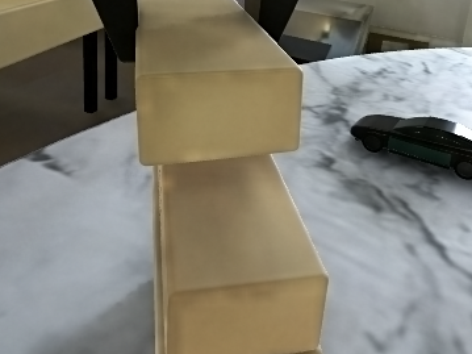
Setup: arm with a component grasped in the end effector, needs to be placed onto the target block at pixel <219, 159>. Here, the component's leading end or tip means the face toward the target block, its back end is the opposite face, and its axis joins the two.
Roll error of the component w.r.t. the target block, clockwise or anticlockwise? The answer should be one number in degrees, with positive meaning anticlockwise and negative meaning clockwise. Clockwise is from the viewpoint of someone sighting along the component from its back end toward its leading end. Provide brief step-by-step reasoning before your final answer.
Across its leading end, its midline runs from (138, 82) to (251, 76)
Matched to the target block, that would run from (138, 82) to (252, 76)
So it's rolled about 1° anticlockwise
Answer: +1
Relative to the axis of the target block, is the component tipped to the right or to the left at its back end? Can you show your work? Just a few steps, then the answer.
Leading end at (197, 79)
10 mm back along its center line: (196, 35)
If it were straight, that would be at (199, 35)
The difference has a component of 2.5 px to the left
At about 4.76 px/mm, that's 2.5 / 4.76 = 0.5 mm
Its back end leans asin(0.5 / 10) = 3° that way, so its leading end points to the right
Answer: left
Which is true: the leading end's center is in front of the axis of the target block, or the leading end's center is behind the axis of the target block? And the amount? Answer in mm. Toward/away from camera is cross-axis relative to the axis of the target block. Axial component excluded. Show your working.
Leading end at (197, 79), target block at (219, 159)
Gap along the axis ≈ 13.3 mm
Pushed straight on, it lands at (194, 134)
Its miss has a component of 24.6 px away from the viewer
Scale that way ≈ 2.16 px/mm
Offset = 24.6 / 2.16 = 11.4 mm
Answer: 11.4 mm behind
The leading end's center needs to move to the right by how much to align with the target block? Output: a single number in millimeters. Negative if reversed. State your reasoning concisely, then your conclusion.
Leading end at (197, 79), target block at (219, 159)
Gap along the axis ≈ 13.3 mm
Pushed straight on, it lands at (194, 134)
Its miss has a component of 26.3 px to the left
Scale that way ≈ 4.66 px/mm
Offset = 26.3 / 4.66 = 5.6 mm
Answer: +5.6
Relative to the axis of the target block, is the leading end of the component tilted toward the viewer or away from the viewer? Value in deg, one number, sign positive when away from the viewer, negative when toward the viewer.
-1
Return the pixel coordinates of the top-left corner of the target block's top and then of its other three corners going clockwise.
(156, 94), (245, 93), (334, 277), (166, 298)
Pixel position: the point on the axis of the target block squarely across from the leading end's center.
(223, 100)
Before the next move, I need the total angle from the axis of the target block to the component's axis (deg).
3
